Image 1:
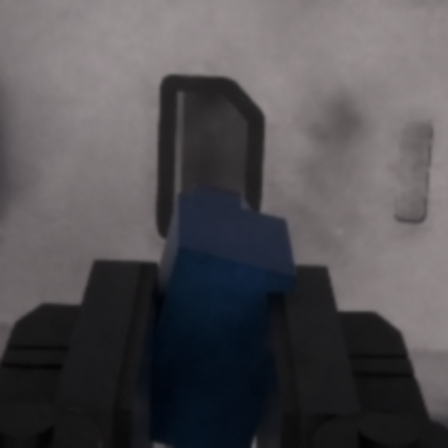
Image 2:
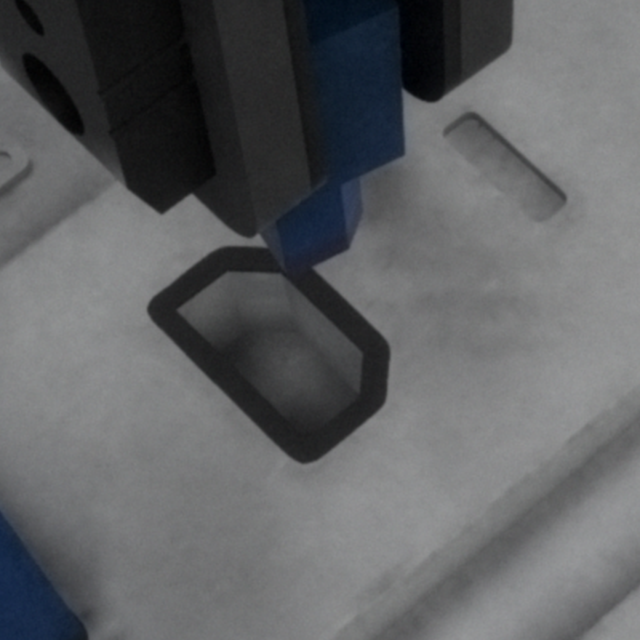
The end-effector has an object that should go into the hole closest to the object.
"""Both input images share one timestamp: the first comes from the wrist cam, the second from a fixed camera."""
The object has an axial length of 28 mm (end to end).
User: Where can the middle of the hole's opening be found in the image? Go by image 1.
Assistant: [210, 160]
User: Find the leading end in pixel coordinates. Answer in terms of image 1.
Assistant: [211, 258]
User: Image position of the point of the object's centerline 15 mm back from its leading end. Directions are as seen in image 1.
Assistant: [210, 307]
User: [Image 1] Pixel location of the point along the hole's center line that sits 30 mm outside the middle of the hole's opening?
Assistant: [191, 236]
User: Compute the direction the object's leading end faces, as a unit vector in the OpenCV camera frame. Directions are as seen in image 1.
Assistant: [-0.02, -0.20, 0.98]
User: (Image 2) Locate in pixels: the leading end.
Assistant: [282, 181]
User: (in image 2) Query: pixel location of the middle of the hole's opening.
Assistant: [280, 340]
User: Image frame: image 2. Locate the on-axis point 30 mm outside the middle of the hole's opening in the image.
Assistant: [228, 153]
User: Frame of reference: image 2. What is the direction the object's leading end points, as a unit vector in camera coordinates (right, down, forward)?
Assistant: [0.01, 0.44, 0.90]
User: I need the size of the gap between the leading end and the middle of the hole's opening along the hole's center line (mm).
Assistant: 27.5
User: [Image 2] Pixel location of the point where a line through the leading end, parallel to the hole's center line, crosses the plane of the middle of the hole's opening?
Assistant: [323, 350]
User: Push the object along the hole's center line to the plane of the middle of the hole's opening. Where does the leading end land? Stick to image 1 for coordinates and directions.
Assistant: [225, 186]
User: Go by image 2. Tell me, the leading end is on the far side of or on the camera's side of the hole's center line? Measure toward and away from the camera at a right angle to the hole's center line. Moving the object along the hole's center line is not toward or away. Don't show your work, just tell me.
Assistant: camera's side
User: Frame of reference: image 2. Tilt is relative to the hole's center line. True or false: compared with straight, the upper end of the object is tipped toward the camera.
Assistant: False
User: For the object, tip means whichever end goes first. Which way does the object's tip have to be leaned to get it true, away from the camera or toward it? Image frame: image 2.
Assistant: Away
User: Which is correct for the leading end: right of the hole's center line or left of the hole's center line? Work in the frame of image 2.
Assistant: right
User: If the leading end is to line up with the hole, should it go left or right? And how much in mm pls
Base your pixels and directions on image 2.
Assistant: 3.6 mm left
